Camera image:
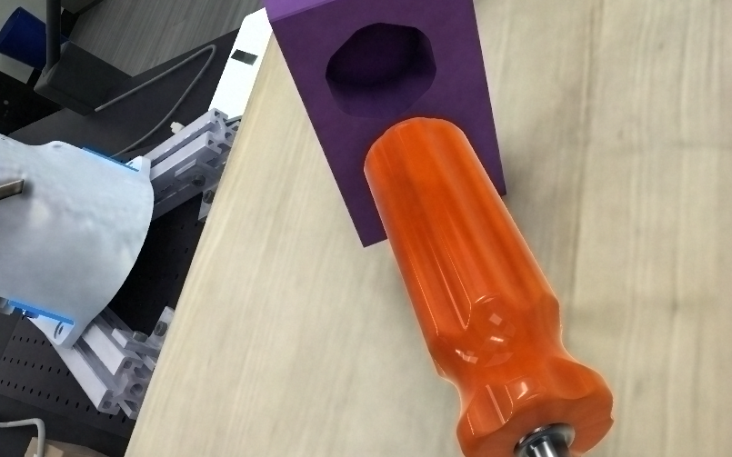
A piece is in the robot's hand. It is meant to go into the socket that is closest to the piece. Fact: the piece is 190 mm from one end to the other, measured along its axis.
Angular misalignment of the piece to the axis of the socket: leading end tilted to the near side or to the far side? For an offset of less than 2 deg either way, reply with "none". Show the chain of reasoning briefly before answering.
Leading end at (412,153)
50 mm back along its center line: (476,293)
If it were straight, that would be at (477,295)
The difference has a component of 1.7 px to the near side
At about 2.69 px/mm, that's 1.7 / 2.69 = 0.6 mm
Its tail end leans asin(0.6 / 50) = 1° that way, so its leading end points to the far side
Answer: none

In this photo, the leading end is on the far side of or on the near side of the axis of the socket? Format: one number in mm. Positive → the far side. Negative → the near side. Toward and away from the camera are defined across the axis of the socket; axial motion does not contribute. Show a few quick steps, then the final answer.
Leading end at (412,153), socket at (382,73)
Gap along the axis ≈ 24.4 mm
Pushed straight in, it lands at (389,102)
Its miss has a component of 29.9 px to the far side
Scale that way ≈ 2.78 px/mm
Offset = 29.9 / 2.78 = 10.8 mm
Answer: 10.8
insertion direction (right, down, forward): [-0.28, -0.63, 0.73]
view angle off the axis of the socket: 36 deg
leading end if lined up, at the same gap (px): (405,123)
